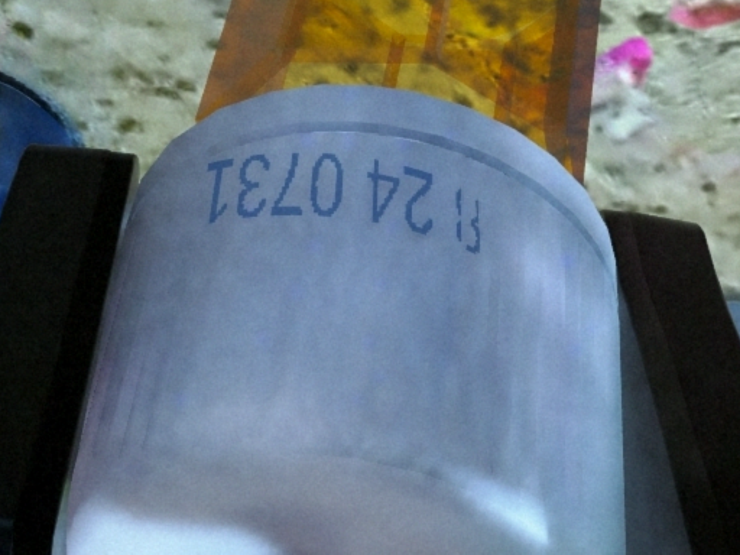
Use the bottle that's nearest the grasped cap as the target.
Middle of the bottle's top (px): (387, 173)
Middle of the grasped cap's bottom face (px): (368, 268)
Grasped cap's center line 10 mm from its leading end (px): (351, 399)
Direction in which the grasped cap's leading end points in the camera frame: [0.11, -0.62, 0.78]
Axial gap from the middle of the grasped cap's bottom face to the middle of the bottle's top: 7.4 mm
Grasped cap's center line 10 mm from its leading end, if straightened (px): (338, 411)
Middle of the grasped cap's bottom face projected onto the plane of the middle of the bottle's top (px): (387, 174)
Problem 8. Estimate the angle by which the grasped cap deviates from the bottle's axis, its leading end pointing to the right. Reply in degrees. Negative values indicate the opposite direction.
-3
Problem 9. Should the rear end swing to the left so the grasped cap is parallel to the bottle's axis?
Yes
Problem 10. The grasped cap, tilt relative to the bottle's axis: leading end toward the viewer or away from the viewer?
Away
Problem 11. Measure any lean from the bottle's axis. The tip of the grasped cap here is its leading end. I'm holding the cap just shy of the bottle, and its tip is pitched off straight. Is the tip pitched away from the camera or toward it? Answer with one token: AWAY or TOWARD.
AWAY
